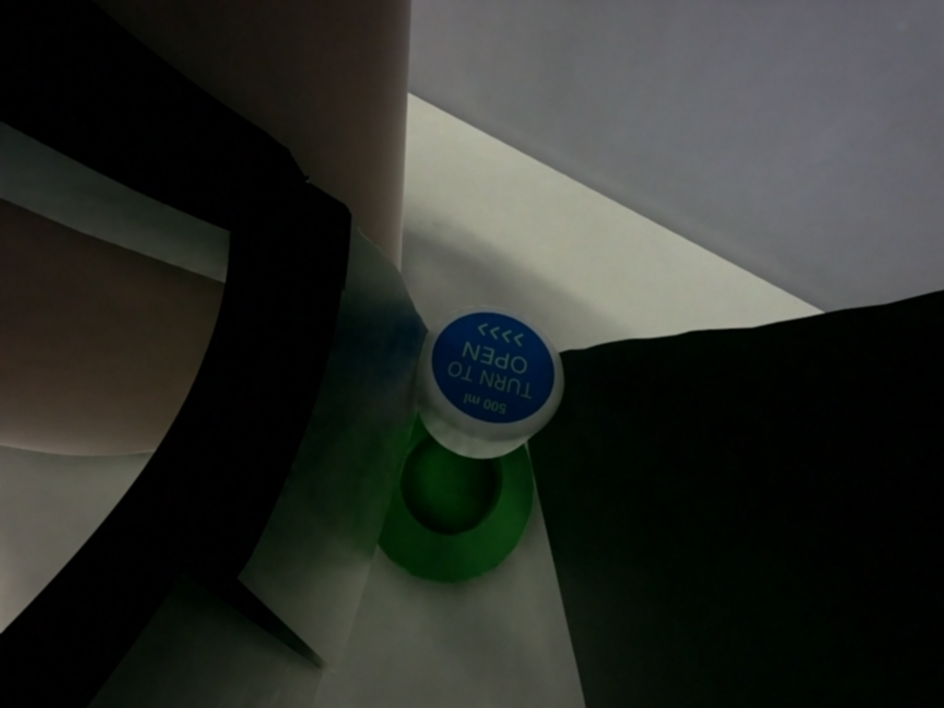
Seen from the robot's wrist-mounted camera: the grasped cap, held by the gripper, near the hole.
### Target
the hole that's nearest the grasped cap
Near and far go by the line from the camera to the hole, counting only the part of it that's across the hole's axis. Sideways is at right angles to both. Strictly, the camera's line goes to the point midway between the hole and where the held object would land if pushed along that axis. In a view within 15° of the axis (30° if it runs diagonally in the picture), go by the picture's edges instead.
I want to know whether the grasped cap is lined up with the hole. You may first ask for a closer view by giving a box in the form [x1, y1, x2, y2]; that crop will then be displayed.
[330, 290, 650, 610]
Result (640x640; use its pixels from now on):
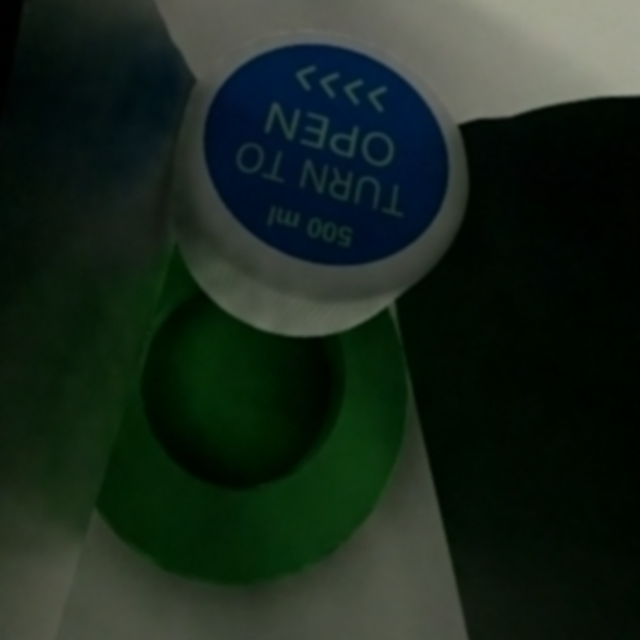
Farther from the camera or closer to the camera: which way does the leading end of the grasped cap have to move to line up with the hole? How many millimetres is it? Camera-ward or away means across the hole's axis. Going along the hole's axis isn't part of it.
closer, 12.4 mm
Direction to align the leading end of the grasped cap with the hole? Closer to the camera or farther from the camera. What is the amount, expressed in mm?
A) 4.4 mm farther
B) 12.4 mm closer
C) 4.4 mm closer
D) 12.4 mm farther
B
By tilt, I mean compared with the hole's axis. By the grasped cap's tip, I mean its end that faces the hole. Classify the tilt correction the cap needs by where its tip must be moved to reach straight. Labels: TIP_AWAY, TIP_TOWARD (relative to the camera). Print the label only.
TIP_TOWARD
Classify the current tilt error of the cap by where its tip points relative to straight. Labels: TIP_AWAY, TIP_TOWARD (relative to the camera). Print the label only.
TIP_AWAY
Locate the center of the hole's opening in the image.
[246, 366]
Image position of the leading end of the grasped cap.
[298, 206]
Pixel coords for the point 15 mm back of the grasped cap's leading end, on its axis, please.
[326, 149]
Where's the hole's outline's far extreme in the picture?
[292, 279]
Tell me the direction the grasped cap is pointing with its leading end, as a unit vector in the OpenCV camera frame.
[-0.16, 0.50, 0.85]
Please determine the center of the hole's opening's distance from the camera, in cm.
9.6 cm
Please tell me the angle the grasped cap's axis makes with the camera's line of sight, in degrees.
24.8 deg
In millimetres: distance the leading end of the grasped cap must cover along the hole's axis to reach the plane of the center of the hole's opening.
Can't tell exactly when looking along the axis: probably 25 to 36 mm. A look from the side would settle it.
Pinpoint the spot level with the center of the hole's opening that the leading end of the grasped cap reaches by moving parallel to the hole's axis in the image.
[261, 285]
